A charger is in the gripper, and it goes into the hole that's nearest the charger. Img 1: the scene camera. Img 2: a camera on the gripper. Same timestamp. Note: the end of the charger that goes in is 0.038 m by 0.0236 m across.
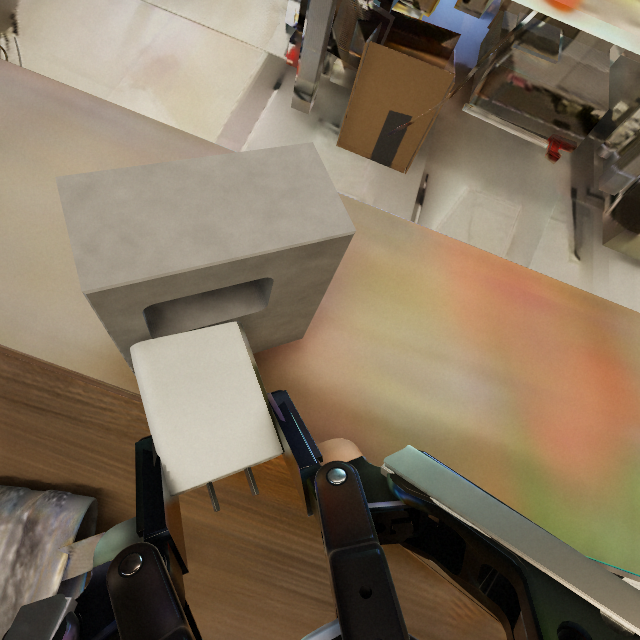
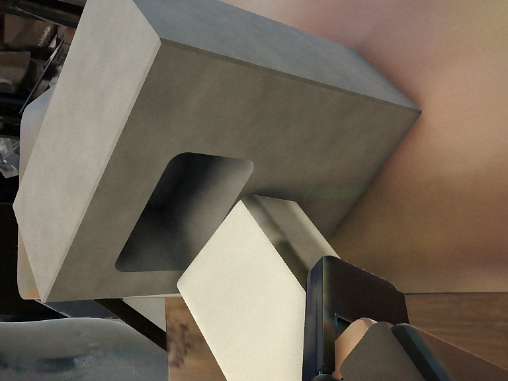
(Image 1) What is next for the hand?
Turn the charger 6° anticlockwise, as seen from its rear end. Move the charger 10.9 mm to the right and 21.3 mm toward the viewer. Then push it straight in.

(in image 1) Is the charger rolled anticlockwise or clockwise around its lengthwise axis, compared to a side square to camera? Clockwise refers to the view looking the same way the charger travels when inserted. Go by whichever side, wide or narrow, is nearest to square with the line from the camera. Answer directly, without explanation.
Clockwise

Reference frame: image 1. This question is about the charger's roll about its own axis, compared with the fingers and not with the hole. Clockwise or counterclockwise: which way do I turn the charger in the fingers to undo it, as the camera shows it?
counterclockwise

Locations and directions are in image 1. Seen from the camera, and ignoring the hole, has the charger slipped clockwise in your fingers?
Yes
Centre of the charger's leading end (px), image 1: (187, 342)
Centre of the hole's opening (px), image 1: (211, 308)
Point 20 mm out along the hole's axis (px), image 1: (231, 365)
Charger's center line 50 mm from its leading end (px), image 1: (229, 481)
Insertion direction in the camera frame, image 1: [-0.37, -0.88, 0.30]
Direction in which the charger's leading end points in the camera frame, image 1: [-0.36, -0.89, 0.28]
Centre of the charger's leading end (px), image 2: (235, 244)
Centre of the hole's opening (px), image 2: (184, 217)
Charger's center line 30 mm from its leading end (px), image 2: (290, 329)
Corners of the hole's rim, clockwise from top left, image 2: (172, 150), (259, 161), (192, 269), (110, 273)
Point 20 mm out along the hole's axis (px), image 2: (217, 277)
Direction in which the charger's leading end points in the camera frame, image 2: [-0.48, -0.66, 0.57]
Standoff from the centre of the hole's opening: 0.3 mm
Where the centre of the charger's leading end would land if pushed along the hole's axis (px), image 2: (235, 243)
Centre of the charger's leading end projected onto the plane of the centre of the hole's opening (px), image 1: (187, 341)
